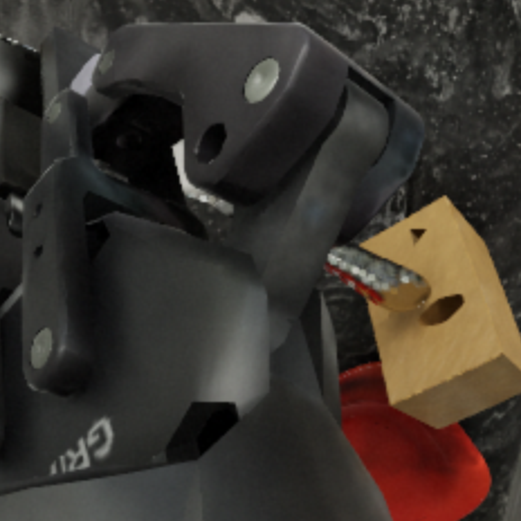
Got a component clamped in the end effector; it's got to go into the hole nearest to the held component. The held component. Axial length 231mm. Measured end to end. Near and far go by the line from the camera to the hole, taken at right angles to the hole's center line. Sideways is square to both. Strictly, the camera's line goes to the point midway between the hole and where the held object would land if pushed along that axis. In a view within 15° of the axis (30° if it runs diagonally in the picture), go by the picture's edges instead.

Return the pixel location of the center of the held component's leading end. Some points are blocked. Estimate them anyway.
[419, 301]
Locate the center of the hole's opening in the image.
[441, 310]
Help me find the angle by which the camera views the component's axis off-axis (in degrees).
36°
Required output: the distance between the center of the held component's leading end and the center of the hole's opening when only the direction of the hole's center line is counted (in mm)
9.3 mm
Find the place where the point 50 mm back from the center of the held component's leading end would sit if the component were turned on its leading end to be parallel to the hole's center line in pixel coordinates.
[365, 256]
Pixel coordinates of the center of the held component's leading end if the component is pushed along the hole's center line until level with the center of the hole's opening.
[428, 309]
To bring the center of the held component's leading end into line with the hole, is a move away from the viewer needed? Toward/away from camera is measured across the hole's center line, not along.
no
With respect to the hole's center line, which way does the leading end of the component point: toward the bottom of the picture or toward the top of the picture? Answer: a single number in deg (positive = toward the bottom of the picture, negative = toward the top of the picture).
-6
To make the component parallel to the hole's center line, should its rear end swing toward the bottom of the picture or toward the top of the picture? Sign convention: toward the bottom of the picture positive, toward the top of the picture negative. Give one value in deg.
-6
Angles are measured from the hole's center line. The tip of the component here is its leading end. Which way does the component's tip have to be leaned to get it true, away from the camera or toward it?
Away
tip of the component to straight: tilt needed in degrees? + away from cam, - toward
+2°
